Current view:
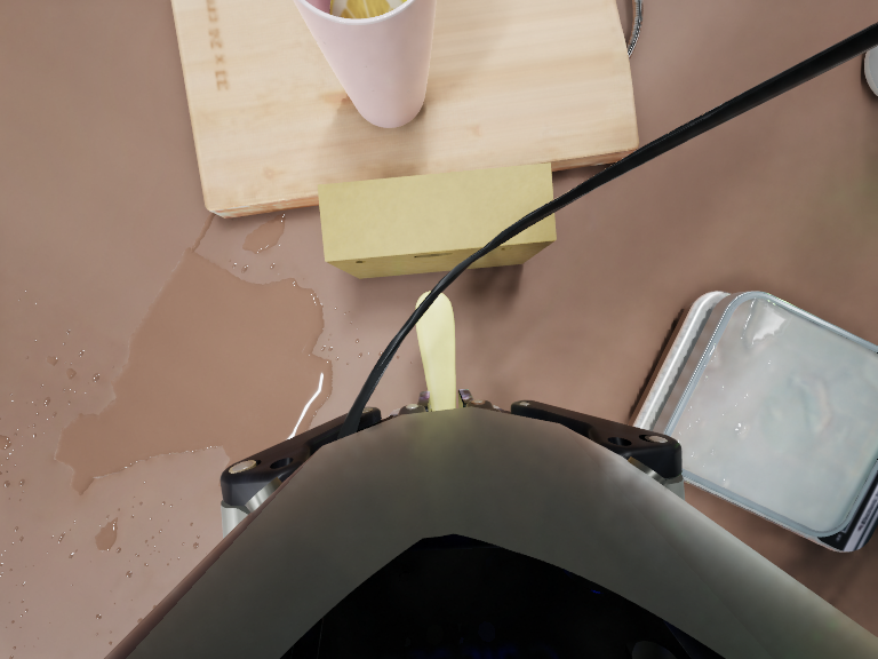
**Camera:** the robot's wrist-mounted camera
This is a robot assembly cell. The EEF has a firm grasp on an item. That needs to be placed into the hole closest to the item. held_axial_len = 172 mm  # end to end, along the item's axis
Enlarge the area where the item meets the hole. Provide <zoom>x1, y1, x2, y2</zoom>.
<zoom>360, 220, 560, 420</zoom>
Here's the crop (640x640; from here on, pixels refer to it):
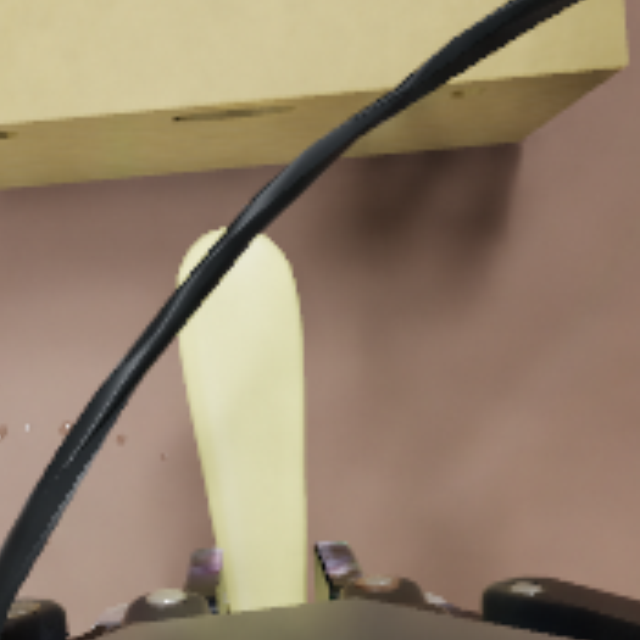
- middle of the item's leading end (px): (229, 227)
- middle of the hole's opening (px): (233, 114)
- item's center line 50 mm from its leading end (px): (254, 493)
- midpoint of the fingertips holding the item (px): (264, 591)
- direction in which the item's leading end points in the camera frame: [-0.09, -1.00, -0.01]
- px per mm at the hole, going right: 5.2
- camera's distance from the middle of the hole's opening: 17.5 cm
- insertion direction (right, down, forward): [-0.09, -1.00, -0.03]
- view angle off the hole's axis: 77 degrees
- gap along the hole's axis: 22.0 mm
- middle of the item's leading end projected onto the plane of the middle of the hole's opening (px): (219, 109)
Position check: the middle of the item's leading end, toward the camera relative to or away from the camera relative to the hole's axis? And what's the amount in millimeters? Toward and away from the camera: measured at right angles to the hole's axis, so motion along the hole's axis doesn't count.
Unclear from this view: somewhere between 9.0 mm toward and 4.0 mm away. I'd look again from closer, or from another side.
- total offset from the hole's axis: 5.3 mm
